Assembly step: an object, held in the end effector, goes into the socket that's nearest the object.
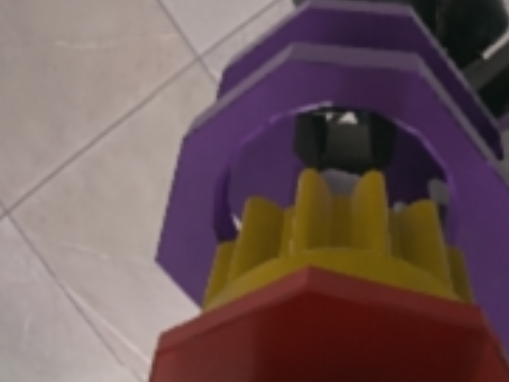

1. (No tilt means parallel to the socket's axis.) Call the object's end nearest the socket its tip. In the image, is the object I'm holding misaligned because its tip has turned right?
No

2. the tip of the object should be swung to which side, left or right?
right

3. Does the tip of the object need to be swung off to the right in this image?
Yes.

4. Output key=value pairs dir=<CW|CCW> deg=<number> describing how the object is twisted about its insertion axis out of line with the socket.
dir=CW deg=23

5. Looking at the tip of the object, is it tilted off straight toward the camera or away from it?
Toward

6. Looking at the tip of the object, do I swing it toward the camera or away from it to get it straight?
Away
